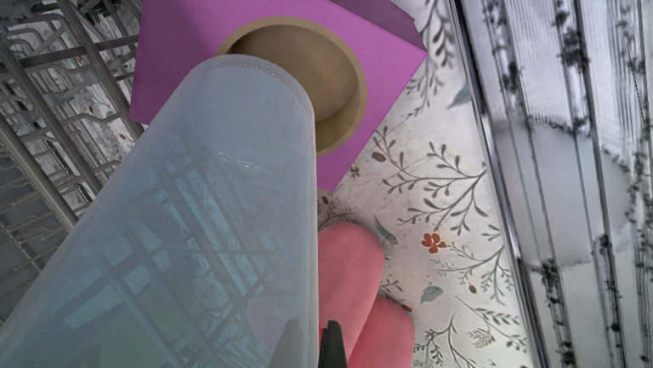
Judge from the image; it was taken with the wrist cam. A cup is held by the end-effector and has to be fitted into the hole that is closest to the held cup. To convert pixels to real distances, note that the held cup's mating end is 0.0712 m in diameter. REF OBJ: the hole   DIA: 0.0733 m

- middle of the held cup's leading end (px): (248,115)
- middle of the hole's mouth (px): (288,98)
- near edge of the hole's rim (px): (309,29)
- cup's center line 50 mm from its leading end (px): (226,189)
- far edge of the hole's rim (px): (272,152)
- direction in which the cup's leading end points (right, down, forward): [0.03, -0.73, 0.68]
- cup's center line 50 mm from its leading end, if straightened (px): (226,182)
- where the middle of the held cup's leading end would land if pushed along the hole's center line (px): (251,106)
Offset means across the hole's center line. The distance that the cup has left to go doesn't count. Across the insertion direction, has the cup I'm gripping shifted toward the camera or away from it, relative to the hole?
It has shifted away from the camera.
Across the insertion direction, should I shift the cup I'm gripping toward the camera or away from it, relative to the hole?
I should shift it toward the camera.
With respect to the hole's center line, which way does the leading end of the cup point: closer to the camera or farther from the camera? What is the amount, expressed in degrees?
closer, 5 degrees
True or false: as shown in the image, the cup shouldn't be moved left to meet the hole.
True
